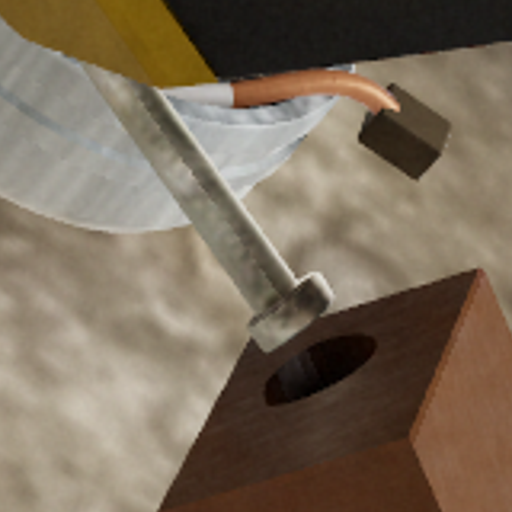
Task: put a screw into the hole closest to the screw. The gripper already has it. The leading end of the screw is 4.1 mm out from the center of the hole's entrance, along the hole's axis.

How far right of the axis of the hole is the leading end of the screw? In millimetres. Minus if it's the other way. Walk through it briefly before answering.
Leading end at (302, 325), hole at (320, 367)
Gap along the axis ≈ 4.1 mm
Pushed straight in, it lands at (321, 366)
Its miss has a component of 1.1 px right
Scale that way ≈ 11.74 px/mm
Offset = 1.1 / 11.74 = 0.1 mm
Answer: 0.1
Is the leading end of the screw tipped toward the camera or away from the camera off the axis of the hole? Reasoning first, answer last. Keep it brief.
If it were straight, the screw would be seen about 72° from end-on
It's seen about 84° from end-on
Its tail end leans 84 - 72 = 12° away from the camera, so its leading end points toward the camera
Answer: Toward
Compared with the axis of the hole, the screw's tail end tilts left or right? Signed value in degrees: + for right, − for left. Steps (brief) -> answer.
Leading end at (302, 325)
20 mm back along its center line: (165, 133)
If it were straight, that would be at (209, 116)
The difference has a component of 48.2 px left
At about 11.98 px/mm, that's 48.2 / 11.98 = 4.0 mm
Its tail end leans asin(4.0 / 20) = 12° that way, so its leading end points right
Answer: -12
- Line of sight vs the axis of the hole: 72 degrees
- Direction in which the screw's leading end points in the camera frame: [0.57, 0.81, 0.16]
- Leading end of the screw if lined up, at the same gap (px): (301, 325)
